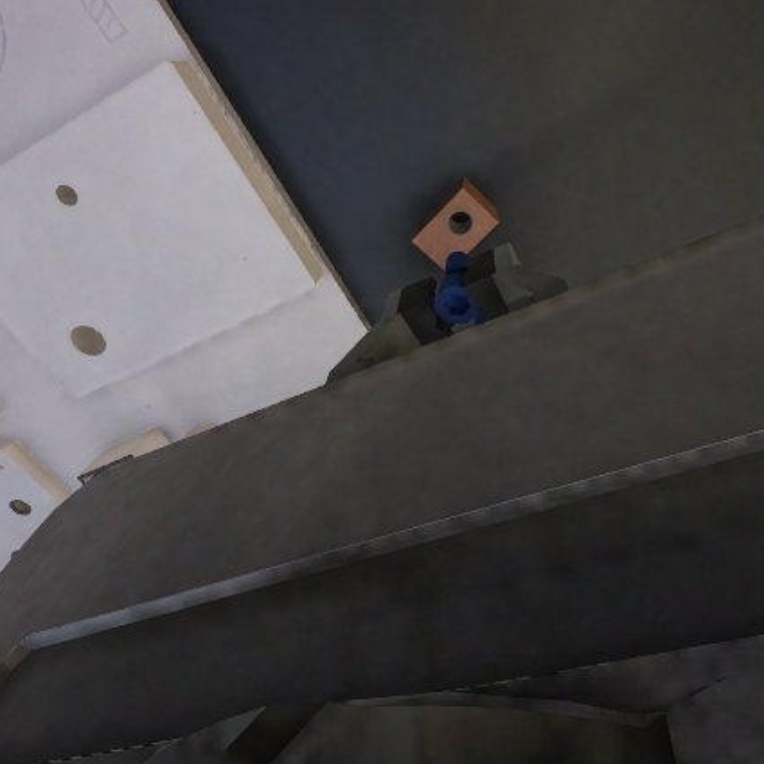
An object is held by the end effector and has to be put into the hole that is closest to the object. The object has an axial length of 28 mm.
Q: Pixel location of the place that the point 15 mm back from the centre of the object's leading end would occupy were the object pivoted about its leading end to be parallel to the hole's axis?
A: [457, 278]
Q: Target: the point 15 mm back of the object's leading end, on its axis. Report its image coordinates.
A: [456, 283]
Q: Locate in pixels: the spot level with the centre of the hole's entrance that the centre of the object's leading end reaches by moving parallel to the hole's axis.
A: [459, 230]
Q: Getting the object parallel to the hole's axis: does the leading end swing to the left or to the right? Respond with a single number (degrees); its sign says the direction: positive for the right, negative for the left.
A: 0
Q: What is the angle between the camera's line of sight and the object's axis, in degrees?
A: 27 degrees
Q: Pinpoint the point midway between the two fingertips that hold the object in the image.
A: [459, 283]
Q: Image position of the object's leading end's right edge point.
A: [470, 262]
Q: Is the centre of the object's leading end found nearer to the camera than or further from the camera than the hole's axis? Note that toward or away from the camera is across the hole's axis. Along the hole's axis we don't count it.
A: further
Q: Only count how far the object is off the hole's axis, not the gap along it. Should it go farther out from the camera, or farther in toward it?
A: Farther in toward the camera, 3.3 mm.
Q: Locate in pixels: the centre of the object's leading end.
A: [458, 261]
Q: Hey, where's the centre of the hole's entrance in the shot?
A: [460, 223]
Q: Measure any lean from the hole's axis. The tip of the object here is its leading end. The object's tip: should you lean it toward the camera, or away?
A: away
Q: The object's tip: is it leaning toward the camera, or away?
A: toward
